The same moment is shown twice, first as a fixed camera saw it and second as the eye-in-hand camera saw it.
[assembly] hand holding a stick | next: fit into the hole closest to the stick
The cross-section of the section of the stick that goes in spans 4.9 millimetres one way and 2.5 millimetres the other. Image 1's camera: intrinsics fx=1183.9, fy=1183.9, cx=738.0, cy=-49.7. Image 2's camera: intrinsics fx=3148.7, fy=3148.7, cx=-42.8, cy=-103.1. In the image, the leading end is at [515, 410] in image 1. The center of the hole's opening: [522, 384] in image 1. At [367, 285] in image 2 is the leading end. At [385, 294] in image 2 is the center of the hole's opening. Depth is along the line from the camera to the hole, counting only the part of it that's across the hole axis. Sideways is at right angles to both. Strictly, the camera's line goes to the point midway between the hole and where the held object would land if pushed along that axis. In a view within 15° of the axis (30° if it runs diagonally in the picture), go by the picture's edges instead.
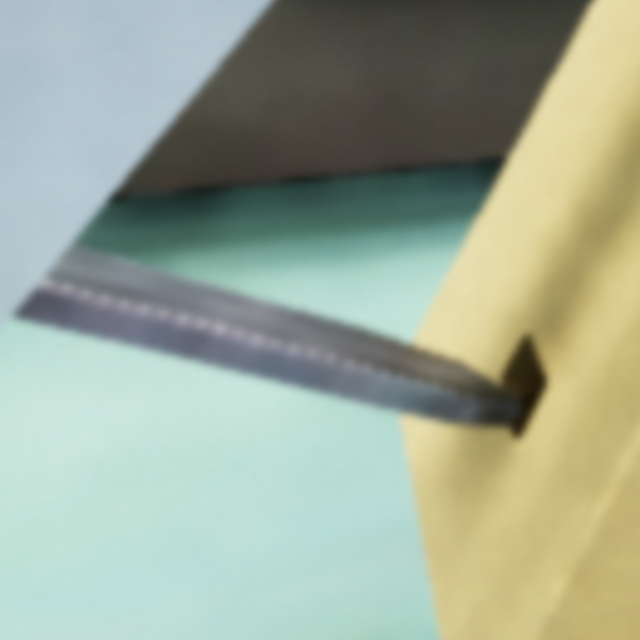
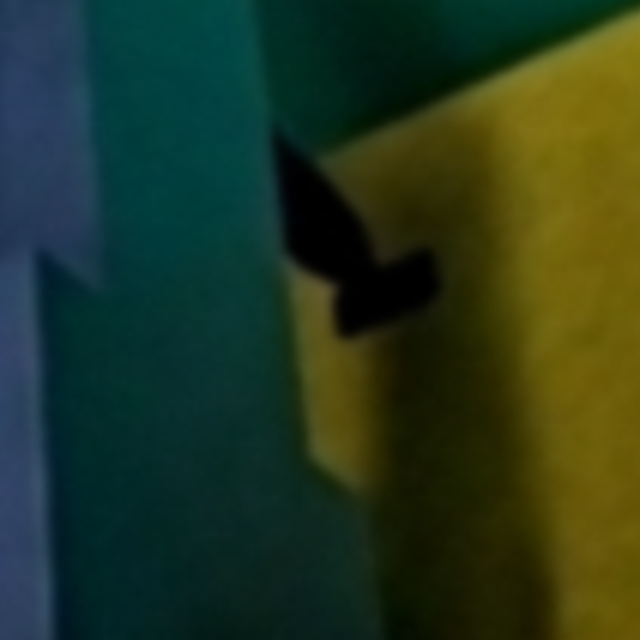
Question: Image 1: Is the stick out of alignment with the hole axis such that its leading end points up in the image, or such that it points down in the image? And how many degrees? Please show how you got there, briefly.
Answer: Leading end at [515, 410]
20 mm back along its center line: [193, 324]
If it were straight, that would be at [195, 320]
The difference has a component of 4.4 px down in the image
At about 19.93 px/mm, that's 4.4 / 19.93 = 0.2 mm
Its tail end leans asin(0.2 / 20) = 1° that way, so its leading end points up in the image
=> 1° up
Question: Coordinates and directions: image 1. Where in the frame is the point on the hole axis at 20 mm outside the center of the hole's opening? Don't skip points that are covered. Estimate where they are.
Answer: [206, 292]
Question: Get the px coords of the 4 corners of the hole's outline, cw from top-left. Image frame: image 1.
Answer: [527, 327], [549, 385], [516, 446], [496, 384]
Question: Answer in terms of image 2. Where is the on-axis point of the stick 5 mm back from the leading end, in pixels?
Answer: [322, 233]
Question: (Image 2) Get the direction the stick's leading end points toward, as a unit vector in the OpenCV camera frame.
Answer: [0.57, 0.65, 0.51]
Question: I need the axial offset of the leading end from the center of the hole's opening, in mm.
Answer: 0.0
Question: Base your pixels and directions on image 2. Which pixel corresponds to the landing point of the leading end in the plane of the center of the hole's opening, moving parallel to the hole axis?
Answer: [367, 285]
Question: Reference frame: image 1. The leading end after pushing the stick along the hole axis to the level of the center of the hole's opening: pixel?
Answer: [516, 410]
